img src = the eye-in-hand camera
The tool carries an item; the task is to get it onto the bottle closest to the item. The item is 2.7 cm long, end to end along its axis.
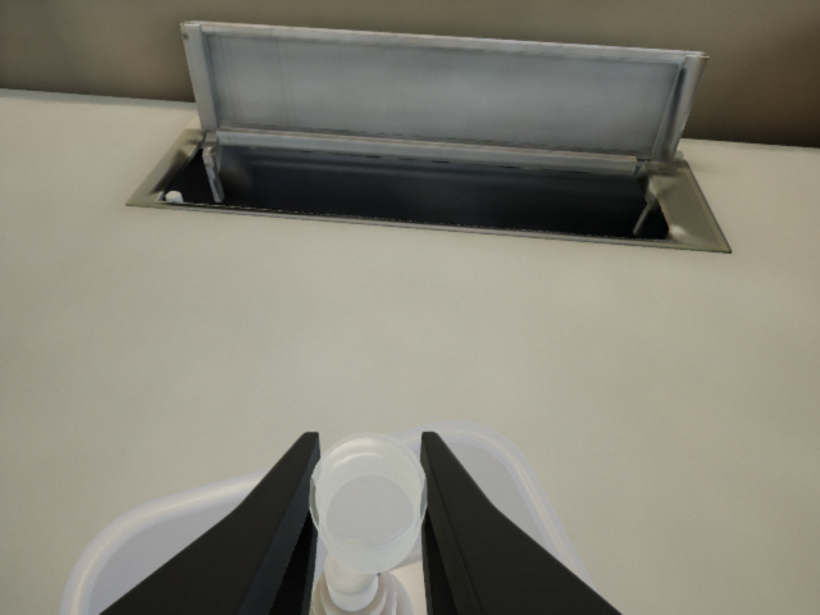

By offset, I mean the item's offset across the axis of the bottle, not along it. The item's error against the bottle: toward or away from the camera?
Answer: Toward
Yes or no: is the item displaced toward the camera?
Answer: Yes
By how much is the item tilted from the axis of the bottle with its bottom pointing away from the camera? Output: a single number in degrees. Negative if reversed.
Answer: 13
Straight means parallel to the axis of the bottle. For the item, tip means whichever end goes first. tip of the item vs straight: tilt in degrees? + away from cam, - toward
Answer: +13°
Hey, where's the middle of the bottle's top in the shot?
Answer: (350, 564)
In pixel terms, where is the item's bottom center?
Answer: (370, 519)
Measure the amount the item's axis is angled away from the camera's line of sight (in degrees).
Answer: 11°
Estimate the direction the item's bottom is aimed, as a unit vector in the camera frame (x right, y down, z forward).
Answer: [-0.05, 0.53, 0.85]
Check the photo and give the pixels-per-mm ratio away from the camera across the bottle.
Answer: 4.0
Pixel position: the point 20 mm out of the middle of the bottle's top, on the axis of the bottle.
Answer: (346, 531)
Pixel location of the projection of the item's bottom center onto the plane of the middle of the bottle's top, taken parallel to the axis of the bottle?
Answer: (373, 570)
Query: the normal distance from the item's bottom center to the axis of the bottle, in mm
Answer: 5.9 mm
